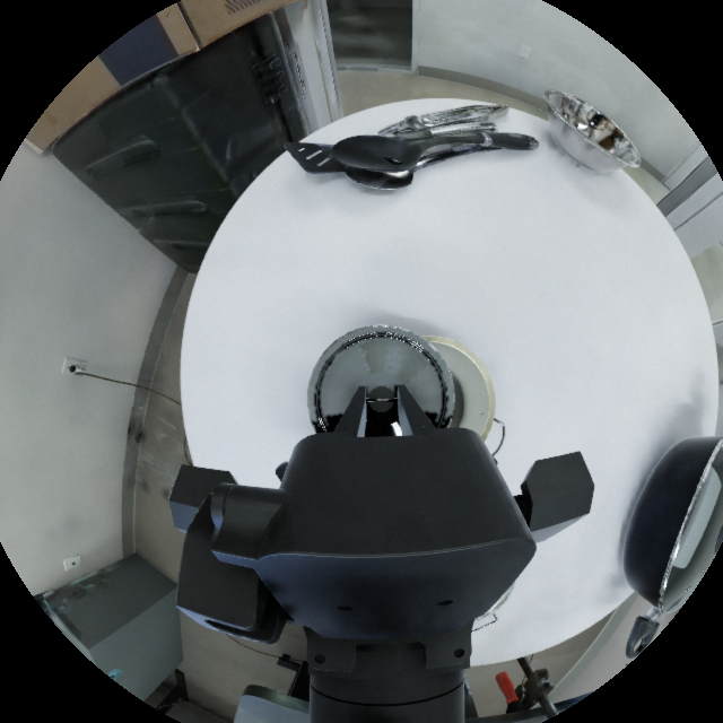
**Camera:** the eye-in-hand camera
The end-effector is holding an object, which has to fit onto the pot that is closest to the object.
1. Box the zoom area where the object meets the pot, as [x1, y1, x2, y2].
[210, 230, 590, 610]
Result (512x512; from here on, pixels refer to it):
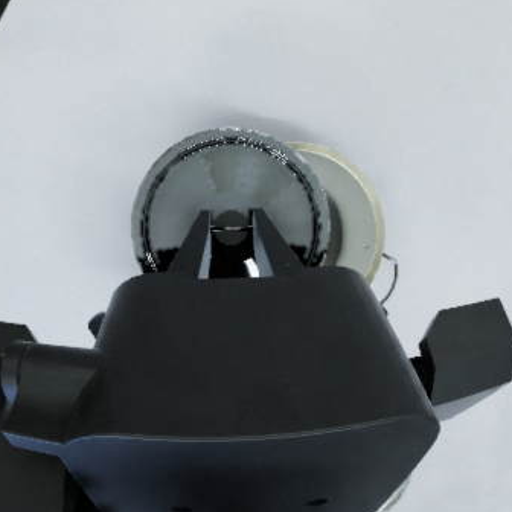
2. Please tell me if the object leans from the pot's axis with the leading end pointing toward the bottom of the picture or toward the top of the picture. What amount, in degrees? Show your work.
Leading end at (230, 227)
20 mm back along its center line: (231, 229)
If it were straight, that would be at (230, 226)
The difference has a component of 2.7 px toward the bottom of the picture
At about 2.26 px/mm, that's 2.7 / 2.26 = 1.2 mm
Its tail end leans asin(1.2 / 20) = 3° that way, so its leading end points toward the top of the picture
Answer: 3 degrees up
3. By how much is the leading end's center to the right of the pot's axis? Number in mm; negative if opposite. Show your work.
Leading end at (230, 227), pot at (296, 235)
Gap along the axis ≈ 4.7 mm
Pushed straight on, it lands at (231, 227)
Its miss has a component of 66.0 px to the left
Scale that way ≈ 1.96 px/mm
Offset = 66.0 / 1.96 = 33.7 mm
Answer: -33.7
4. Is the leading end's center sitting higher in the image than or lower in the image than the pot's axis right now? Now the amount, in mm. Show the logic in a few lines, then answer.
Leading end at (230, 227), pot at (296, 235)
Gap along the axis ≈ 4.7 mm
Pushed straight on, it lands at (231, 227)
Its miss has a component of 8.9 px toward the top of the picture
Scale that way ≈ 1.97 px/mm
Offset = 8.9 / 1.97 = 4.5 mm
Answer: 4.5 mm higher
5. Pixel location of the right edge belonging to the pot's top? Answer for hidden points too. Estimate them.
(386, 232)
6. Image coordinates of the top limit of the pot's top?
(293, 140)
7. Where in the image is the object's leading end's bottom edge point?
(230, 325)
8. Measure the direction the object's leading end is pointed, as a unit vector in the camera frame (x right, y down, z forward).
[0.05, 0.09, 0.99]
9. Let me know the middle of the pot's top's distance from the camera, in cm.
19.4 cm
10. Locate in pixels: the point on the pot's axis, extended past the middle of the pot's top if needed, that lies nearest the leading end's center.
(298, 235)
